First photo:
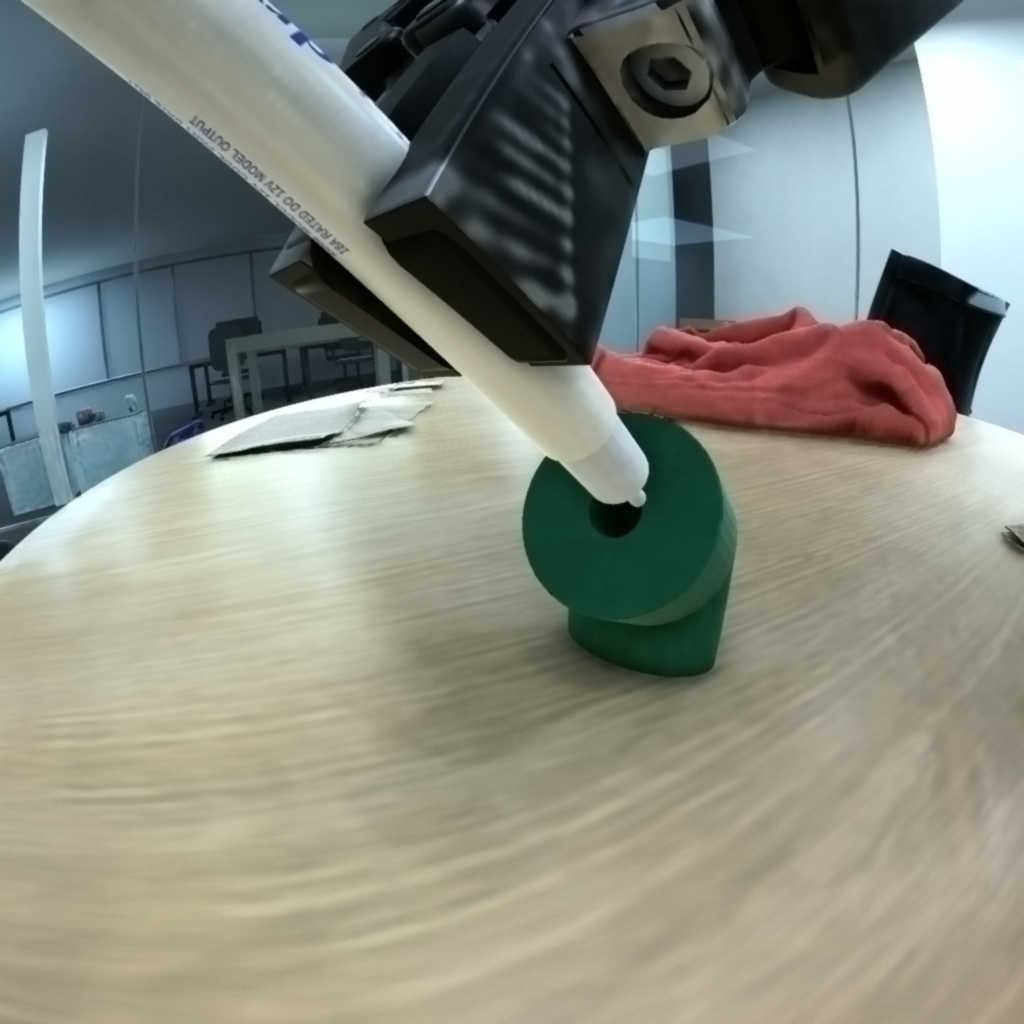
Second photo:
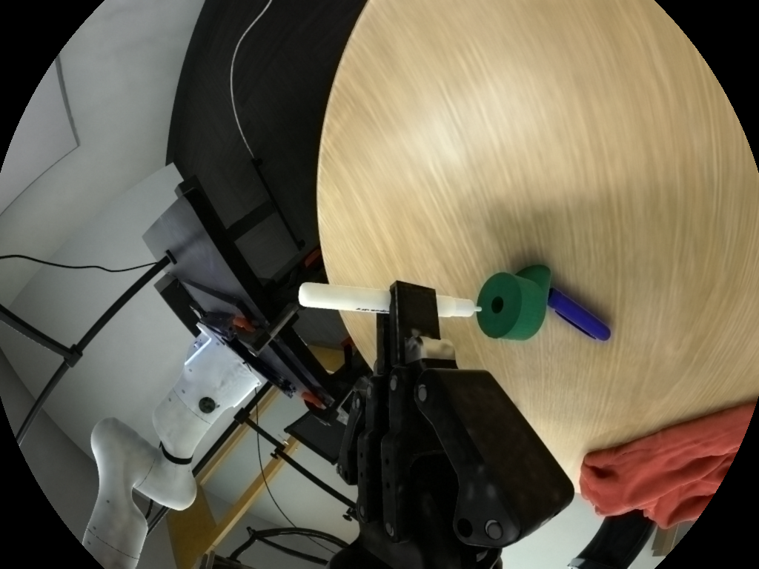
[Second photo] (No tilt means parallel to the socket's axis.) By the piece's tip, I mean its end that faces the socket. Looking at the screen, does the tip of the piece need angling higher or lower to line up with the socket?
Lower

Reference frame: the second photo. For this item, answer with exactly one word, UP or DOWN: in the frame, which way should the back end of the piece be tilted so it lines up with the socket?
UP

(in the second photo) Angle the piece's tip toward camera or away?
toward

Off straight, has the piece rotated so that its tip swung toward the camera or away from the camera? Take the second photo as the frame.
Away from the camera

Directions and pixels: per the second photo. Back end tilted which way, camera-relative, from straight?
Toward the camera.

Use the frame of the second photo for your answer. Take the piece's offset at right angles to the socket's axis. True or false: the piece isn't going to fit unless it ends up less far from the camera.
True

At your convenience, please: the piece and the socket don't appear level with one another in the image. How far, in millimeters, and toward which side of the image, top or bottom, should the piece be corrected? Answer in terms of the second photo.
Toward the top, 4.3 mm

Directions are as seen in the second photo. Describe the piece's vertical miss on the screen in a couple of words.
Too far down
